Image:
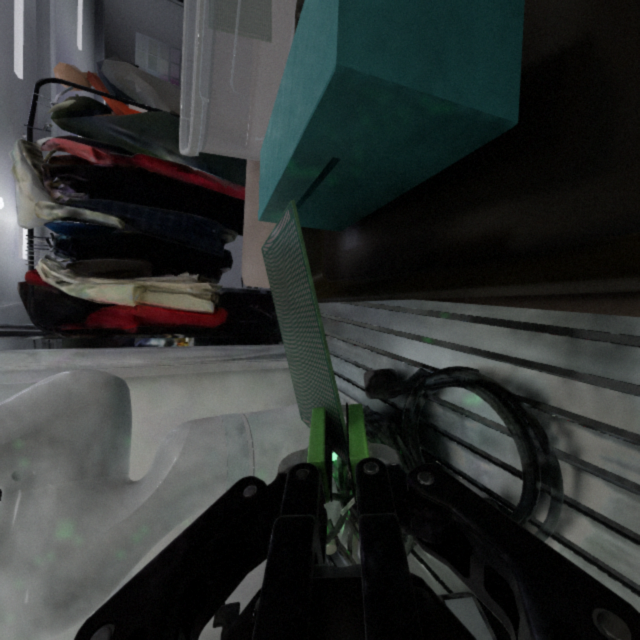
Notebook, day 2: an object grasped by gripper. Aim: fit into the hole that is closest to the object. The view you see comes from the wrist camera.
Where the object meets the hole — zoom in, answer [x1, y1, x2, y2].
[60, 80, 450, 470]
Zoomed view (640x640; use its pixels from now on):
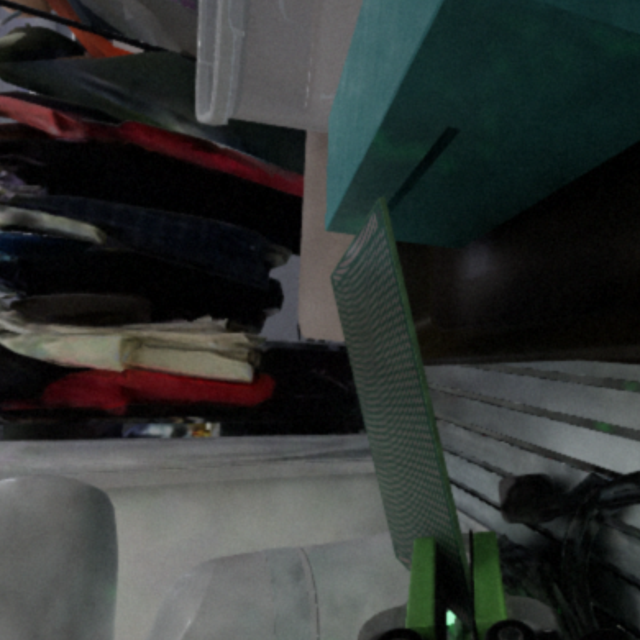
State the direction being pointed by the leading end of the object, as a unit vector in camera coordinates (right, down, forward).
[-0.22, -0.97, -0.05]
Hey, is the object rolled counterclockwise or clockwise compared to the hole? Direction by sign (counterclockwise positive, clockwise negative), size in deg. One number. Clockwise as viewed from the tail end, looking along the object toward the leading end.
-1
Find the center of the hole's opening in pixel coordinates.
(408, 184)
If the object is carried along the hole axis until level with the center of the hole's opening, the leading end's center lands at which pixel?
(353, 180)
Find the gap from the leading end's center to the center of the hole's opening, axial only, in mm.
21.5 mm
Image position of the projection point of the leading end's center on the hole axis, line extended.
(405, 249)
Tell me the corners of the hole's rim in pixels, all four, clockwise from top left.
(447, 126), (461, 129), (383, 221), (374, 219)
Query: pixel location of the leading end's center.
(351, 245)
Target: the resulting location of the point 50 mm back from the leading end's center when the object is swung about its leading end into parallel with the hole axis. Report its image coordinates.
(346, 394)
